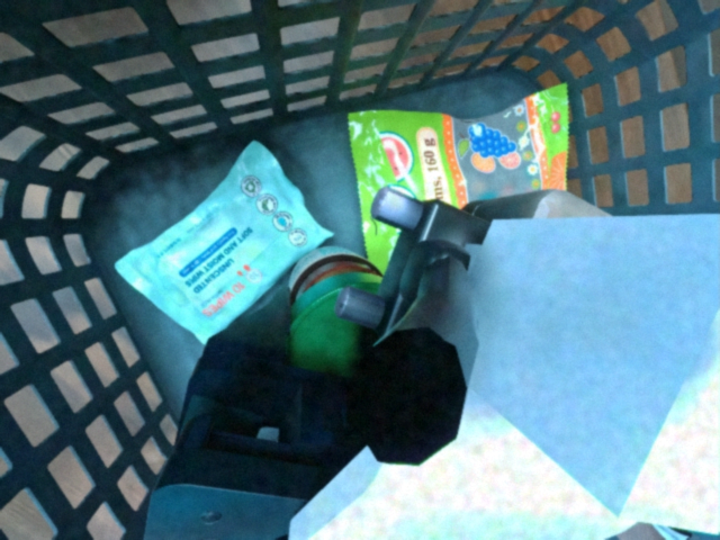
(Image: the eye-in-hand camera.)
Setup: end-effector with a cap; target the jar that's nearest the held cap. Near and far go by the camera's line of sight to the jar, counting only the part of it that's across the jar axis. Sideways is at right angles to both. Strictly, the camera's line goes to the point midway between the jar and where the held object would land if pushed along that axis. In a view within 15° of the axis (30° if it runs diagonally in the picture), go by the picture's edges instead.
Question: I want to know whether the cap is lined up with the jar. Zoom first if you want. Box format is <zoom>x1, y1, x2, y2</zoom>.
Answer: <zoom>220, 230, 460, 470</zoom>
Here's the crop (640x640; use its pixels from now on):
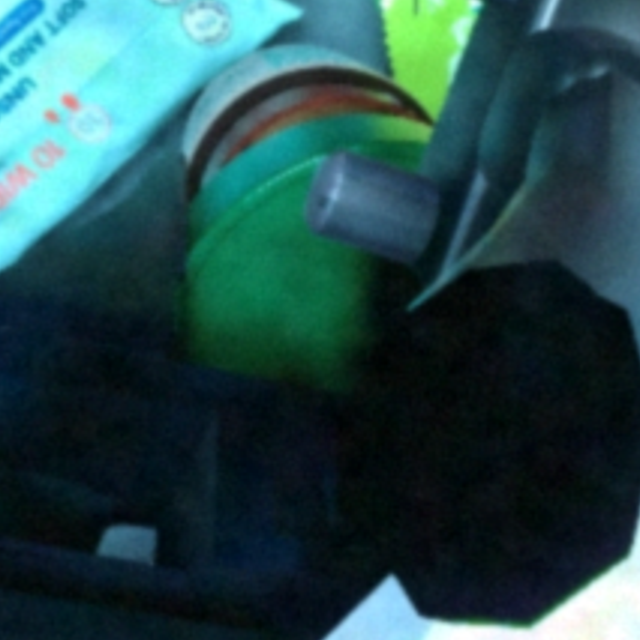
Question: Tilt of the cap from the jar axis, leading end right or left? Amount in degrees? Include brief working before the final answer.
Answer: Leading end at (355, 307)
10 mm back along its center line: (368, 332)
If it were straight, that would be at (368, 333)
The difference has a component of 0.4 px right
At about 6.37 px/mm, that's 0.4 / 6.37 = 0.1 mm
Its rear end leans asin(0.1 / 10) = 1° that way, so its leading end points left
So: 1° left
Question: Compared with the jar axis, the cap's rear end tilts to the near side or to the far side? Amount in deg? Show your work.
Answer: If it were straight, the cap would be seen about 27° from end-on
It's seen about 26° from end-on
Its rear end leans 27 - 26 = 1° to the near side, so its leading end points to the far side
So: 1° to the near side
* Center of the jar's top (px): (341, 231)
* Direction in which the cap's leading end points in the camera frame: [-0.23, -0.16, 0.96]
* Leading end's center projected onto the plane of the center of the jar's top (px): (321, 239)
